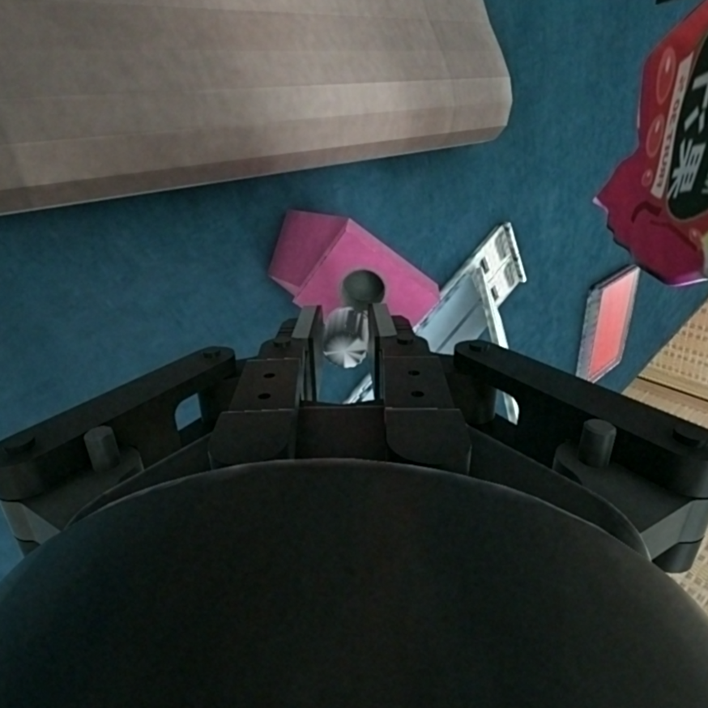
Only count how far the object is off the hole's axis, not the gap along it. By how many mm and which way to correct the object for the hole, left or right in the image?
3 mm right
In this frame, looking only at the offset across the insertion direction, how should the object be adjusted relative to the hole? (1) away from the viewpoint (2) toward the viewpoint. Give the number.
2
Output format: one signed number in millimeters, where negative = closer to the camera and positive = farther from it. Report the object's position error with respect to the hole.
3
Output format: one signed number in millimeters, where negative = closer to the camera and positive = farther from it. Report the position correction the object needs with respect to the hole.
-3
